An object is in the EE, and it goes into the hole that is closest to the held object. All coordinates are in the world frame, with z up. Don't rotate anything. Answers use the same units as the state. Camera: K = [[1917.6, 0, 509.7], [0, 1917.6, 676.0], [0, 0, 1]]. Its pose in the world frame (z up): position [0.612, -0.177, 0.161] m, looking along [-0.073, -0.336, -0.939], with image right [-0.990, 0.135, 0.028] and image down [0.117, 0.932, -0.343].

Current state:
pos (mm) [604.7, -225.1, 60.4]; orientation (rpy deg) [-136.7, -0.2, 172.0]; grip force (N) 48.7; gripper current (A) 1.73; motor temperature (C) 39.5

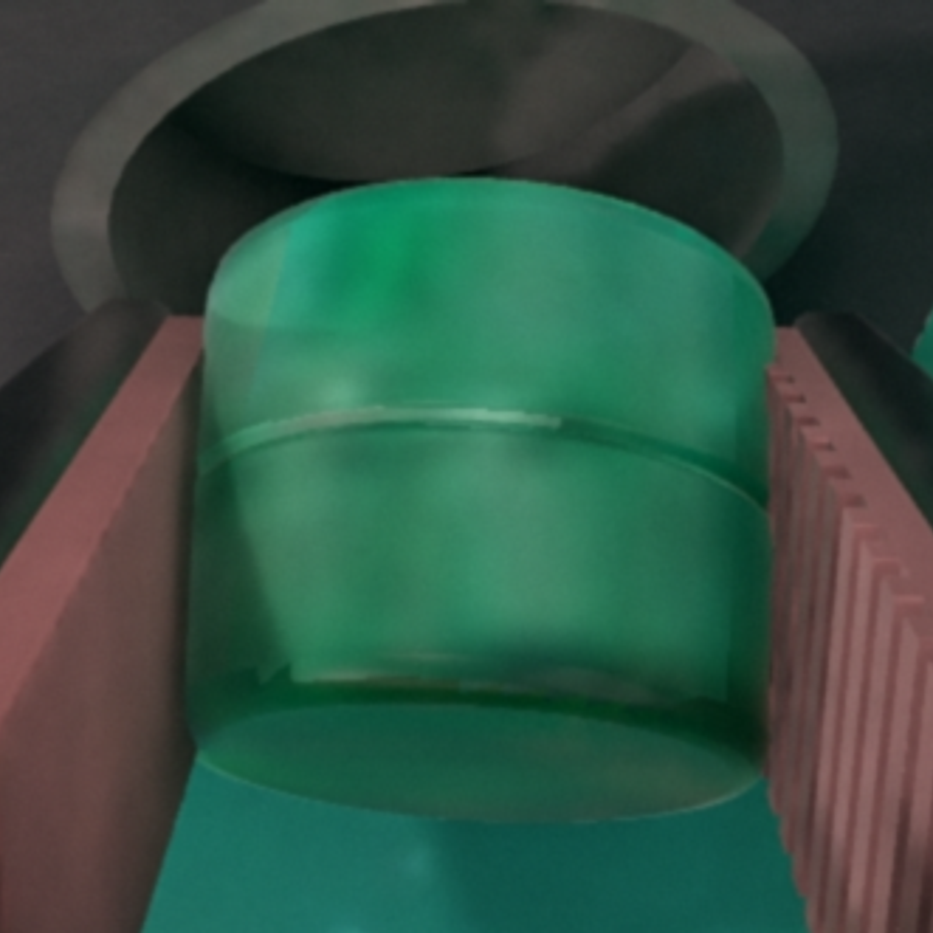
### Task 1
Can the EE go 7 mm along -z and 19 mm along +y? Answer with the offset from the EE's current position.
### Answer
[0.0, 19.0, -7.0]
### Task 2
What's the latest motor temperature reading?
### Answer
39.5 C
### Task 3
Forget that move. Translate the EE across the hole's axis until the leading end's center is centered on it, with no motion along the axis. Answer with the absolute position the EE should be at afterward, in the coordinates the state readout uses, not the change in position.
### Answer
[606.6, -225.1, 63.0]
